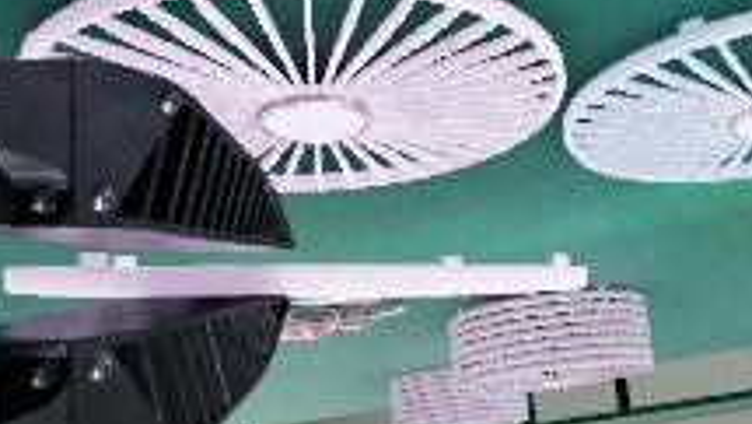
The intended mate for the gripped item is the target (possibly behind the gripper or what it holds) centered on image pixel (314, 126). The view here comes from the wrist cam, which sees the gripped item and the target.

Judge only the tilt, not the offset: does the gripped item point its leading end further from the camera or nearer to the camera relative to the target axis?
nearer
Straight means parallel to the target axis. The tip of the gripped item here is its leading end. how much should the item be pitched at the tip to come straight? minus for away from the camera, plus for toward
-13.6°
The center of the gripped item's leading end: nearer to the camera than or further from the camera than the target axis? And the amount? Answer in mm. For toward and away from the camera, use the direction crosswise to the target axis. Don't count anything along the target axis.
Hard to tell from this view: somewhere between 9.0 mm nearer and 3.0 mm further. A closer look or another angle would help.
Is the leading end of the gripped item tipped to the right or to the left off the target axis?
right
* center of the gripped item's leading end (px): (320, 255)
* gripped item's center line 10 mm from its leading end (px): (320, 292)
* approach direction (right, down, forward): [-0.13, -0.96, 0.23]
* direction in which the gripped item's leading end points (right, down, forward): [0.00, -1.00, 0.03]
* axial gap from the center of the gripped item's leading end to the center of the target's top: 37.9 mm
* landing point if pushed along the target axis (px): (311, 121)
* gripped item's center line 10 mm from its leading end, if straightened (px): (322, 292)
